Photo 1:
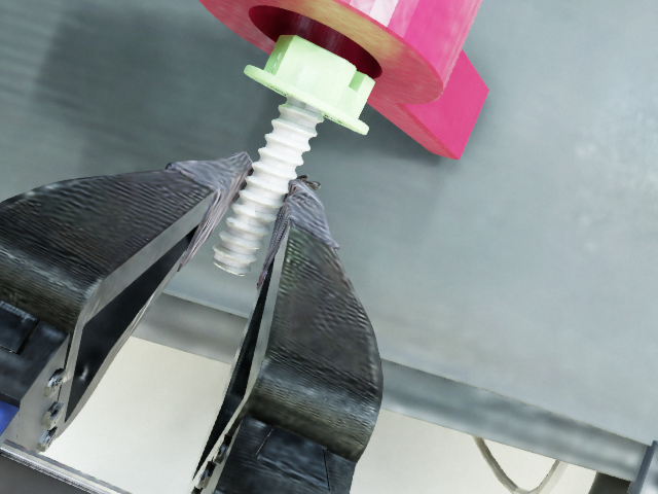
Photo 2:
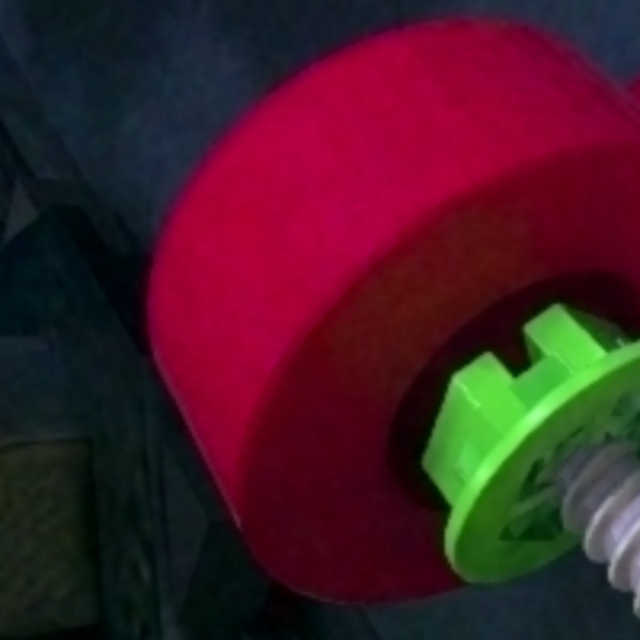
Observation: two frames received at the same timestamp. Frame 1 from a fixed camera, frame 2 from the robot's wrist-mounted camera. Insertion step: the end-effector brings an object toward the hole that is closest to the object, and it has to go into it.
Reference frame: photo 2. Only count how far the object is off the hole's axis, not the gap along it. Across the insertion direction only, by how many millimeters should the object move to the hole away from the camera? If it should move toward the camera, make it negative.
+7.6 mm

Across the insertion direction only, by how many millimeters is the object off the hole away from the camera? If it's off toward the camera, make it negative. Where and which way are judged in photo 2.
-7.6 mm

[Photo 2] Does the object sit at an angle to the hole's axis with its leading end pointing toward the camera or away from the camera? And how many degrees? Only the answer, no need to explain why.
toward, 7.8 degrees

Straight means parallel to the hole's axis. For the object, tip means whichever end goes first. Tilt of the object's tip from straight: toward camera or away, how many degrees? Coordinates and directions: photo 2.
Toward, 7.8°

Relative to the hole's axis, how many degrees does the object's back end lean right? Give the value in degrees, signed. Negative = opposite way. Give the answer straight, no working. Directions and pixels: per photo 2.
2.6

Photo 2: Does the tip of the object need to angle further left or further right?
Further right
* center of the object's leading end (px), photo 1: [327, 57]
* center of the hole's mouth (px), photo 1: [315, 45]
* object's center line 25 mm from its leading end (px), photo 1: [284, 148]
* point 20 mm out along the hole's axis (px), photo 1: [285, 116]
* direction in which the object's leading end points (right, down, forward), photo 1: [0.44, -0.88, -0.16]
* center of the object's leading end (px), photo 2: [519, 389]
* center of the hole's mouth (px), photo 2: [531, 396]
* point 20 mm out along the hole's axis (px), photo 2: [626, 516]
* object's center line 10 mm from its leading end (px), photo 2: [573, 451]
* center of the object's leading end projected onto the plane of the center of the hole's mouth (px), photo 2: [504, 371]
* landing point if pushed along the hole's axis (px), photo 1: [332, 45]
